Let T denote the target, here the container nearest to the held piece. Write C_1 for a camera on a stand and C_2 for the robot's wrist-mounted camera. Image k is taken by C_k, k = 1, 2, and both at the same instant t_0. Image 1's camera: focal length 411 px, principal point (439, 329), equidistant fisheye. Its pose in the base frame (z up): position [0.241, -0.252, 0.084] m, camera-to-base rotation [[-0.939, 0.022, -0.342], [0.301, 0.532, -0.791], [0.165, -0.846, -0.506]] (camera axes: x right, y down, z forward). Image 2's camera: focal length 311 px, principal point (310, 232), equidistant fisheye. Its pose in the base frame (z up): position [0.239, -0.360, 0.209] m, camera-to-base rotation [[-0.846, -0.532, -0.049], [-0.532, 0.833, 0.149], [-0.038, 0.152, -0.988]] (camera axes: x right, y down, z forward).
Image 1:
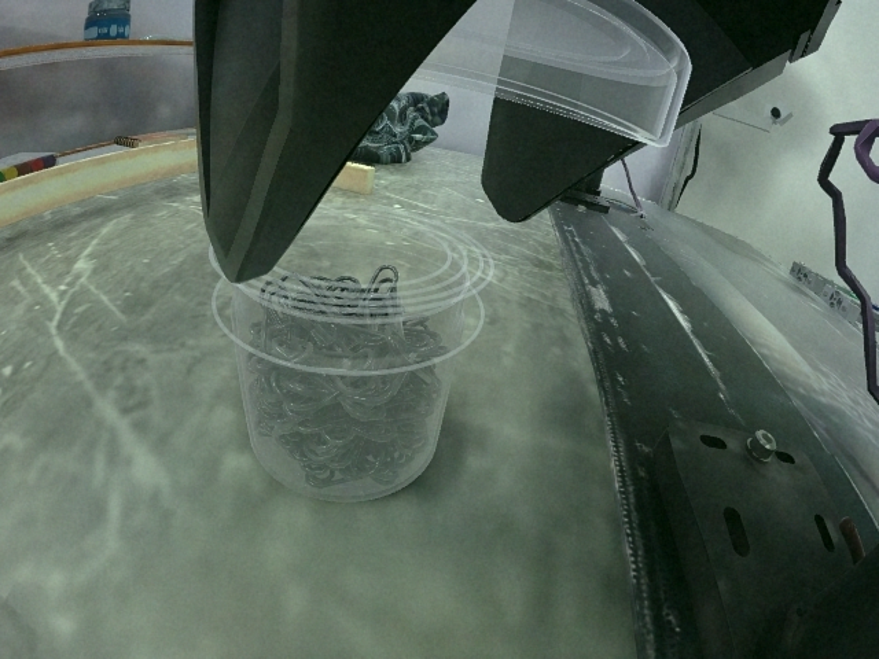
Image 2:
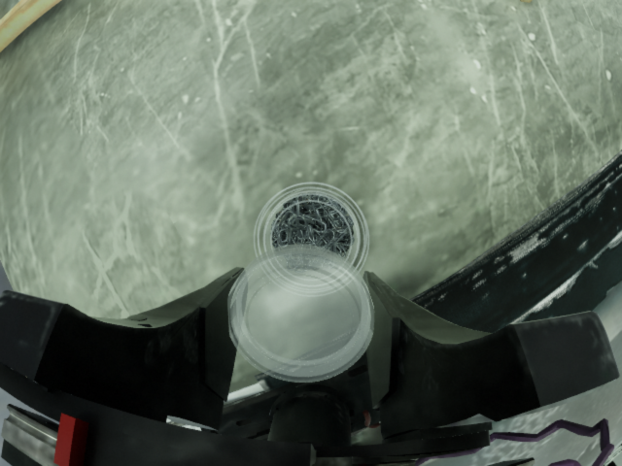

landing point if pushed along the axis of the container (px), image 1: (429, 285)
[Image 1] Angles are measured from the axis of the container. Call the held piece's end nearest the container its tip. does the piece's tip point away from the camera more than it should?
yes
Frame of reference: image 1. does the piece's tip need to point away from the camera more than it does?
no
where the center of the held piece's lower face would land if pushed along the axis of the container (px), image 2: (305, 286)
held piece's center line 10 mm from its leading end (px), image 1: (480, 23)
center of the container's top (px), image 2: (311, 241)
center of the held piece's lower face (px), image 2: (301, 311)
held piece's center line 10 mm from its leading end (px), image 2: (299, 322)
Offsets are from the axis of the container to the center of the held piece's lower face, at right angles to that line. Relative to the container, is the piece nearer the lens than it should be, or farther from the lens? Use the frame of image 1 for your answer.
Nearer
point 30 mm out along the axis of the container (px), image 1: (370, 93)
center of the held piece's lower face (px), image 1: (465, 86)
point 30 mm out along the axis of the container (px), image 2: (308, 254)
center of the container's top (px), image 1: (353, 239)
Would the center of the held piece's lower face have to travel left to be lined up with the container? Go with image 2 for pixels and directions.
no
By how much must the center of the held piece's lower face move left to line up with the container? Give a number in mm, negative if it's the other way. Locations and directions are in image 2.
-3
